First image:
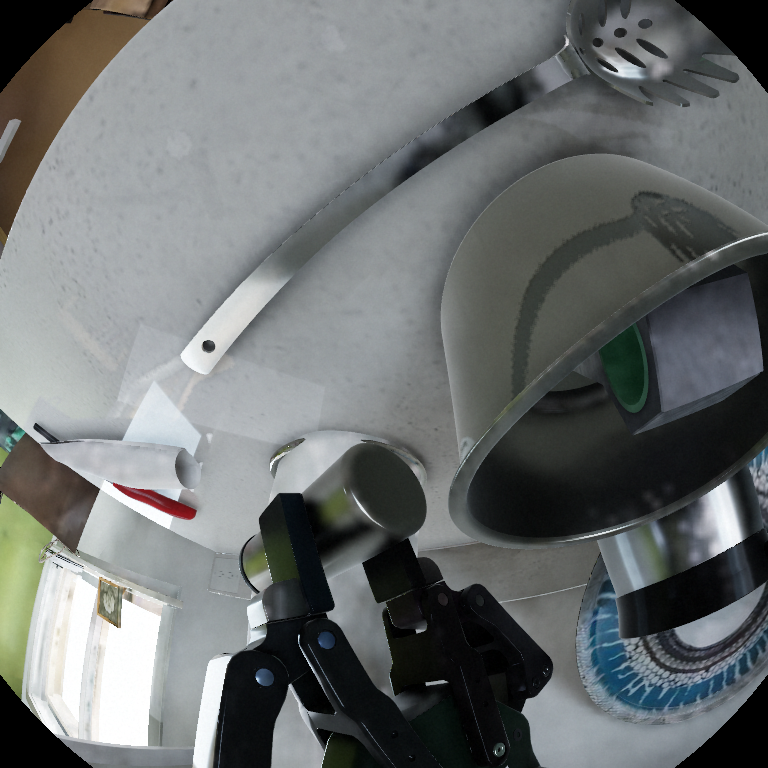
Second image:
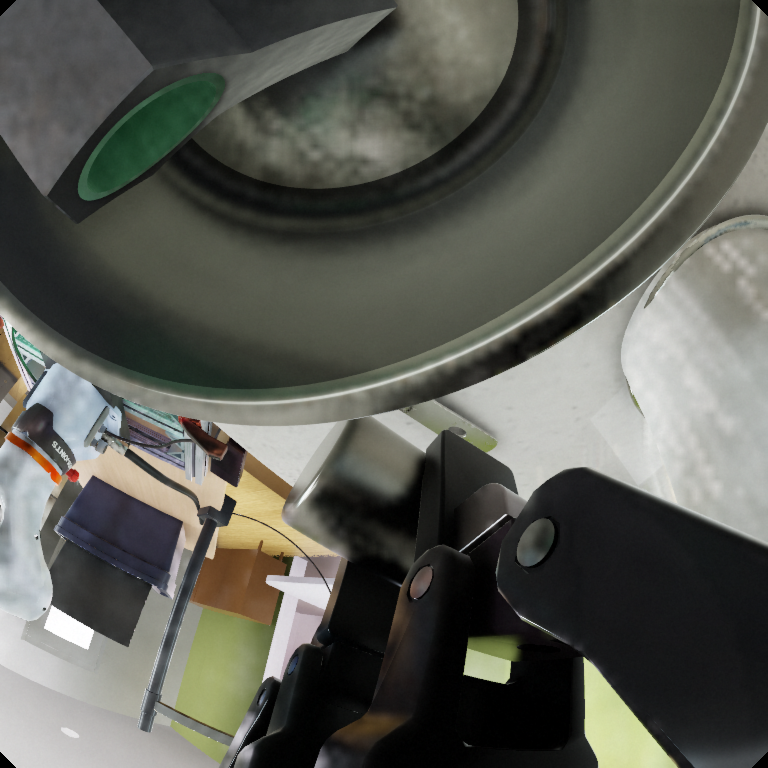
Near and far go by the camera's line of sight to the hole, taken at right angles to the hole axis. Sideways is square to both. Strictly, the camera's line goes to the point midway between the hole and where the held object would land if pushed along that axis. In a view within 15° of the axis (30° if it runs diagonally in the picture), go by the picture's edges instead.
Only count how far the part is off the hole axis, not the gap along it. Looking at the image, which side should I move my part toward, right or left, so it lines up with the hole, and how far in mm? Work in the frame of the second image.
Right, 21.1 mm

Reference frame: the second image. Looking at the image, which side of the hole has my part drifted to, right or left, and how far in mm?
Left, 21.1 mm

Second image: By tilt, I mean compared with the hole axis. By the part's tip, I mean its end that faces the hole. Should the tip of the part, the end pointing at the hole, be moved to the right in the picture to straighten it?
Yes

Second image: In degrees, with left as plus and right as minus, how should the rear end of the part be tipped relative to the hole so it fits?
+11°

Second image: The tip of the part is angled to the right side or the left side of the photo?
It is angled to the left side.

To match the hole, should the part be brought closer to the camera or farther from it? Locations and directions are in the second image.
Farther

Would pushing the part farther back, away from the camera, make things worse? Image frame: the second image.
No

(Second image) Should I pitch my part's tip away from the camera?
No.

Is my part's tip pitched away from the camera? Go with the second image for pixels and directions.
Yes.

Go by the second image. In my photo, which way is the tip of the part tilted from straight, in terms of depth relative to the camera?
Away from the camera
